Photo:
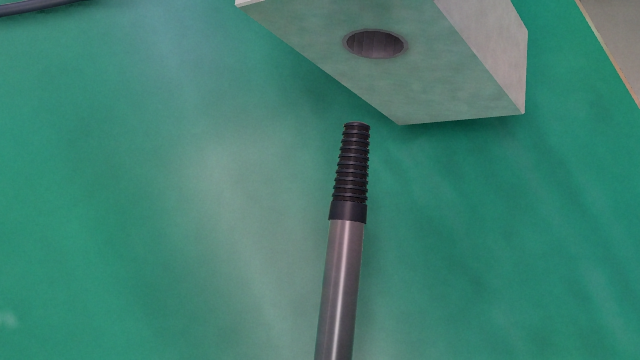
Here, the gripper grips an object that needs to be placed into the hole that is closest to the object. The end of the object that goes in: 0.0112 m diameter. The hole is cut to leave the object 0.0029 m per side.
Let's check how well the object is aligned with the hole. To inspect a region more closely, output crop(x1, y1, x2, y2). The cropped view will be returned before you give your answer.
crop(250, 0, 530, 280)
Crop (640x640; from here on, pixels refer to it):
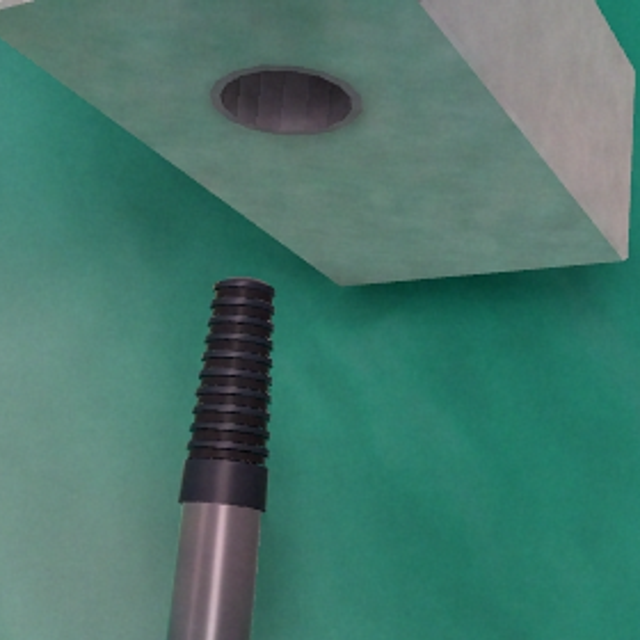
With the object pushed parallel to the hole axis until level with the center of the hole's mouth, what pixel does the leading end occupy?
[260, 140]
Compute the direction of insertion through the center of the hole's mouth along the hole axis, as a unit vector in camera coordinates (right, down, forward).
[0.12, -0.97, 0.22]
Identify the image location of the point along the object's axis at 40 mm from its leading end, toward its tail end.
[215, 574]
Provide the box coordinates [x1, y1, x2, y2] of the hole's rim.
[221, 70, 351, 131]
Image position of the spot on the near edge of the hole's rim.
[289, 70]
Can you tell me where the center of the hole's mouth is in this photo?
[285, 102]
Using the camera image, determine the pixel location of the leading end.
[245, 282]
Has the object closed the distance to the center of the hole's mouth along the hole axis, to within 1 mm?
no
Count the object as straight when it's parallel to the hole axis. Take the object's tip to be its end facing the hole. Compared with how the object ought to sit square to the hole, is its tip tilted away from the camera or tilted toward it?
Toward it
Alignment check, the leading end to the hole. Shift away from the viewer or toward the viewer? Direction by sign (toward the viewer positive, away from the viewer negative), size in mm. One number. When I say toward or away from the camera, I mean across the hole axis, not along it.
12.5
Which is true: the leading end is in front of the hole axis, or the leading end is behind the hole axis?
behind
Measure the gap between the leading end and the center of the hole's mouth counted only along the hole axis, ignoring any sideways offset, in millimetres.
21.0 mm
